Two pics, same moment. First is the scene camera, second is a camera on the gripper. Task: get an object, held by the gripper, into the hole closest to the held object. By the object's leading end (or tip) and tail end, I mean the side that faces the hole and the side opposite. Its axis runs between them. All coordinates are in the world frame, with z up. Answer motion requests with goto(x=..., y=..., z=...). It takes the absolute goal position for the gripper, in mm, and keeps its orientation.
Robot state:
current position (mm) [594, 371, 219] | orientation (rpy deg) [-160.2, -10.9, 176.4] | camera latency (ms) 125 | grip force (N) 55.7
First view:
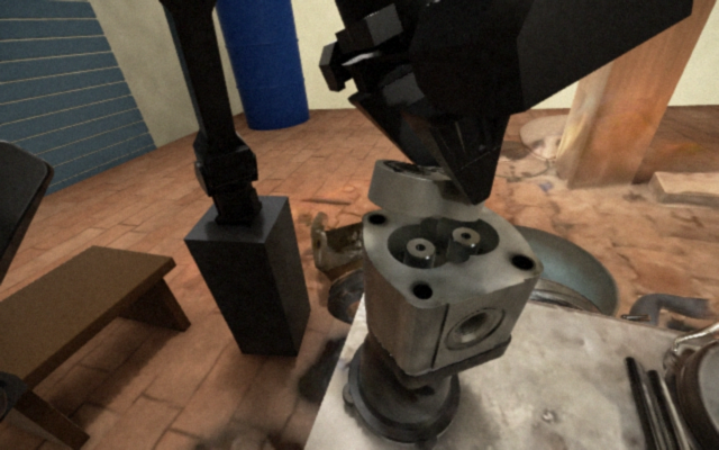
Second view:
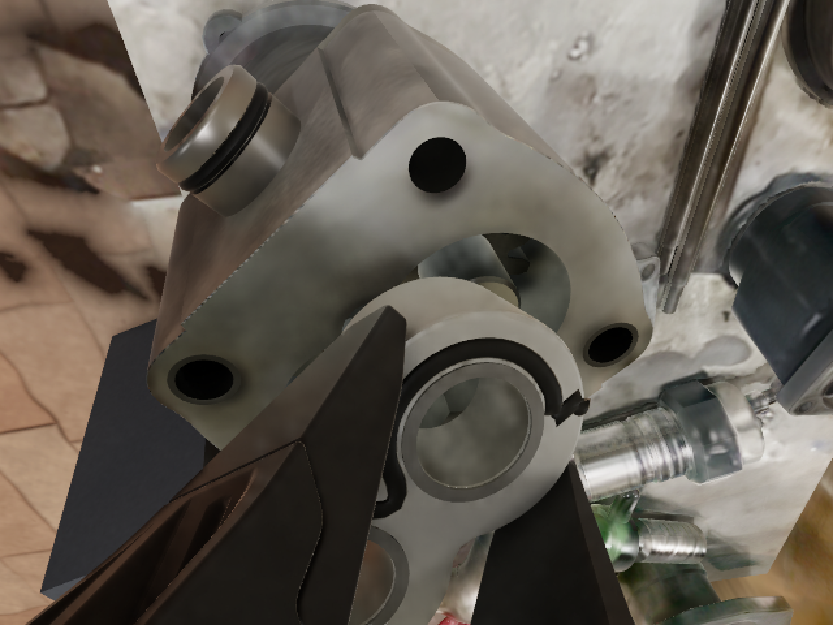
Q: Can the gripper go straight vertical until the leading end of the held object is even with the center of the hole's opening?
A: goto(x=594, y=371, z=198)
